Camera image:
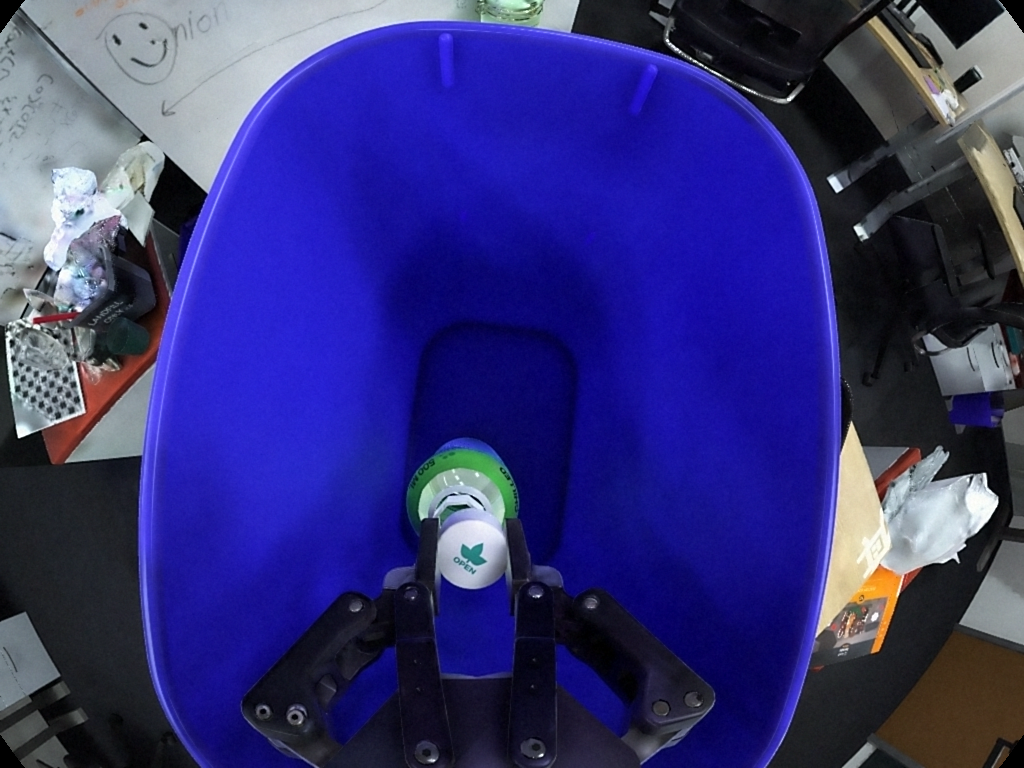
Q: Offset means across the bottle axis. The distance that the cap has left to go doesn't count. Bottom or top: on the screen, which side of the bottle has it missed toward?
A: bottom
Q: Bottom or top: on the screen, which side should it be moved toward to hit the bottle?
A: top
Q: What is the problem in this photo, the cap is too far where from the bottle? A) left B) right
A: B
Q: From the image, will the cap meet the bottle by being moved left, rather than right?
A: Yes
